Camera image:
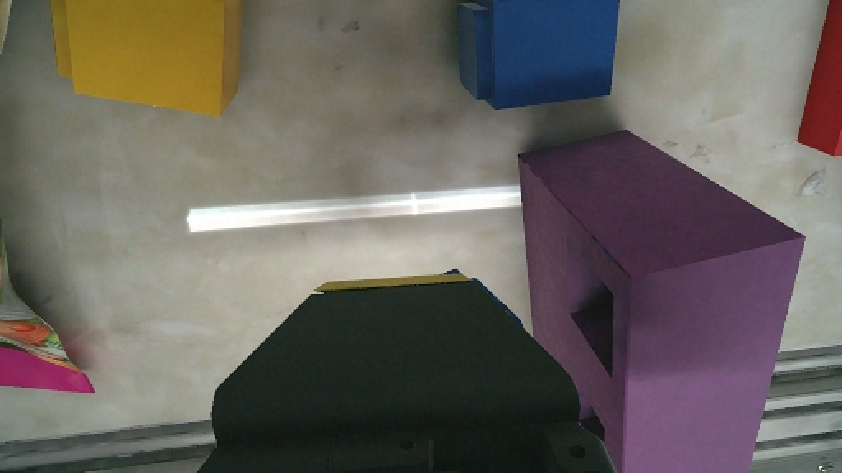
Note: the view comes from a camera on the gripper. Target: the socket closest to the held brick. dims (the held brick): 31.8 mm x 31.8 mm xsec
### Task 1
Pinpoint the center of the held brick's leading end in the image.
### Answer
[493, 328]
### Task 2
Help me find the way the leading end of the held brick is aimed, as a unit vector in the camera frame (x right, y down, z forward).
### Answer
[0.86, -0.28, 0.42]
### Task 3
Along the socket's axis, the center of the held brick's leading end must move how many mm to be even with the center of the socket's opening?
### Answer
30.2 mm
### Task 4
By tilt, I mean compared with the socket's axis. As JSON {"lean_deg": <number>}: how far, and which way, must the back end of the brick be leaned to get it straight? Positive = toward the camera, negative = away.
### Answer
{"lean_deg": -21}
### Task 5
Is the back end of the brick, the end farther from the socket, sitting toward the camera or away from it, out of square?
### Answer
Toward the camera
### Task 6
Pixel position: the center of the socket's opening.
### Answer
[588, 306]
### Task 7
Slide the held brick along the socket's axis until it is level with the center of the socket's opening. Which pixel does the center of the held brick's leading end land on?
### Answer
[583, 306]
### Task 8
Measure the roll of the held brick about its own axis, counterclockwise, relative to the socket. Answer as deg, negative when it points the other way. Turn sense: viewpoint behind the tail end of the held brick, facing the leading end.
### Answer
-7
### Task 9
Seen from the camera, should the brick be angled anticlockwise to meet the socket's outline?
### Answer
Yes
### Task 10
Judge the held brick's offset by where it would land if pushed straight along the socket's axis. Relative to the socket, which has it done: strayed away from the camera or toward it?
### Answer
away
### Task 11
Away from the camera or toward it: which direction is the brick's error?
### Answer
Away from the camera.
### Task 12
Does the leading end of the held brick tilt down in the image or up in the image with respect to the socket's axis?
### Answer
up
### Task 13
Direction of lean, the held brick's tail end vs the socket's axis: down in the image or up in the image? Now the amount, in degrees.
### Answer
down, 9 degrees
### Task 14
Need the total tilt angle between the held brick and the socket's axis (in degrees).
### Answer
23 degrees
